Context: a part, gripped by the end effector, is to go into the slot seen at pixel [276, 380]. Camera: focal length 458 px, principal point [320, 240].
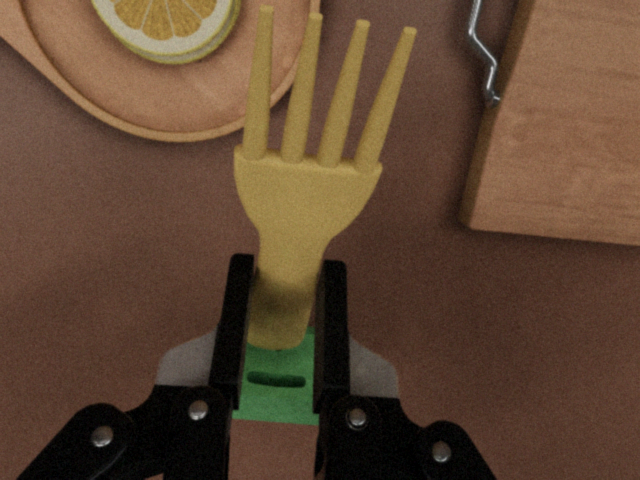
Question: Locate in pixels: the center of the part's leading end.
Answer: [272, 346]
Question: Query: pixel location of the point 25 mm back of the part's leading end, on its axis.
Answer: [275, 330]
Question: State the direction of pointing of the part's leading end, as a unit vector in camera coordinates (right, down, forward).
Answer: [-0.15, 0.46, 0.88]
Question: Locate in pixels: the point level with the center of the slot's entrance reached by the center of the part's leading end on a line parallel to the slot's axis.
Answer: [271, 348]
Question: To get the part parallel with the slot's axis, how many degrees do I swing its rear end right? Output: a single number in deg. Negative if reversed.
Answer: +1
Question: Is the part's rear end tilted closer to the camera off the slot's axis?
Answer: yes
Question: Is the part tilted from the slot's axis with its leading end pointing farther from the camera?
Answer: yes
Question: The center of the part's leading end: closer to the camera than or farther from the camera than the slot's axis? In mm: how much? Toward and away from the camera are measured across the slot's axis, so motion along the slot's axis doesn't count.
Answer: 13.0 mm farther
